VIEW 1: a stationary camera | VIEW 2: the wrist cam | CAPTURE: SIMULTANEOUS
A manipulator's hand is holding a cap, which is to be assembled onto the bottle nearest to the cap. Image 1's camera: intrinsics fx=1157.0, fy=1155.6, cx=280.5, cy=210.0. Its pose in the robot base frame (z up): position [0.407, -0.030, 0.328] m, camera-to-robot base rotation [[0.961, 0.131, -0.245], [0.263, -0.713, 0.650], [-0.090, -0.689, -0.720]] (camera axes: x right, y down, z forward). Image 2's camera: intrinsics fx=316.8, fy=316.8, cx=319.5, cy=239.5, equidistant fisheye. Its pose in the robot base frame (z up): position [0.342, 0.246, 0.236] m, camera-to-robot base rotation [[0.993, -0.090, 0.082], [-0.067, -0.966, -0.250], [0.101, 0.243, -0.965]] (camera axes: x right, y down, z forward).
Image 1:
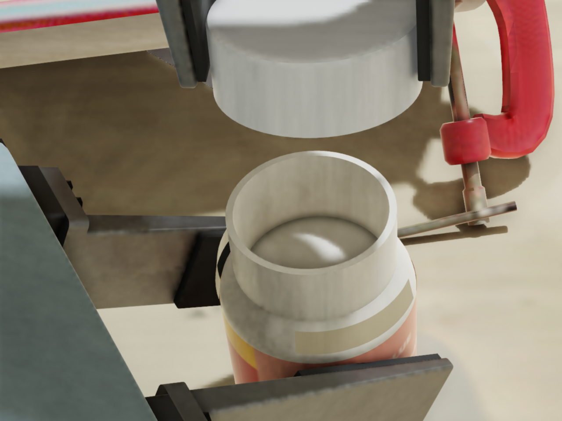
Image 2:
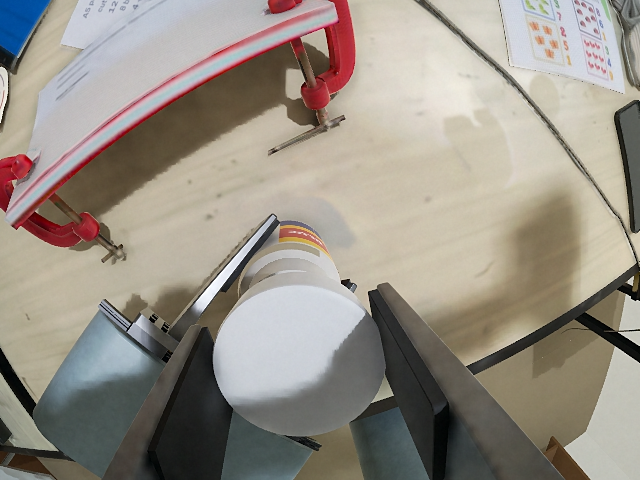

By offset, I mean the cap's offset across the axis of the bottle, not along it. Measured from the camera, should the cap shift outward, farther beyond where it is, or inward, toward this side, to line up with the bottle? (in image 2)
Outward
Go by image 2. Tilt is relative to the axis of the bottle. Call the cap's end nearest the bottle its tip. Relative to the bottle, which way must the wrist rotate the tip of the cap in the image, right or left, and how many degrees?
Left, 1.9 degrees
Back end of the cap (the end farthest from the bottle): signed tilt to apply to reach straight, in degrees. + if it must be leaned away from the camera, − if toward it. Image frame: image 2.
10.1°
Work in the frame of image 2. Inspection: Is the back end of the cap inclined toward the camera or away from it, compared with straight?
The back end is inclined 10.1° toward the camera.
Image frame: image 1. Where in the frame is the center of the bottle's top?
[310, 209]
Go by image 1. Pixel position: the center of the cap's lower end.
[317, 81]
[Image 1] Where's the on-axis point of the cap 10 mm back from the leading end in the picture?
[315, 46]
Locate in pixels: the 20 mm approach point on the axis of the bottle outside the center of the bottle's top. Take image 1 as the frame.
[304, 155]
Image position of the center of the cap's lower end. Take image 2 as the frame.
[299, 344]
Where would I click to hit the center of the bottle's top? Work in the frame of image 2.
[292, 316]
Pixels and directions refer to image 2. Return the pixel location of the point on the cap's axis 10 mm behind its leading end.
[299, 356]
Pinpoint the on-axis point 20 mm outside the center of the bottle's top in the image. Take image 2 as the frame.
[293, 338]
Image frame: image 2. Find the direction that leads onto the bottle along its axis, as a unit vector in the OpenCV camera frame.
[-0.10, -0.24, 0.96]
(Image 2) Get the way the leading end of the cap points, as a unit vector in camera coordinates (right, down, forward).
[-0.06, -0.07, 1.00]
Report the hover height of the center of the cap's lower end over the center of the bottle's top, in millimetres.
38.0 mm
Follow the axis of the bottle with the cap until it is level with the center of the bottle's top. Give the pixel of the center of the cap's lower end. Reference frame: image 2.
[295, 299]
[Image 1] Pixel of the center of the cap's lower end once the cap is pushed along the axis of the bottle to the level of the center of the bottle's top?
[326, 188]
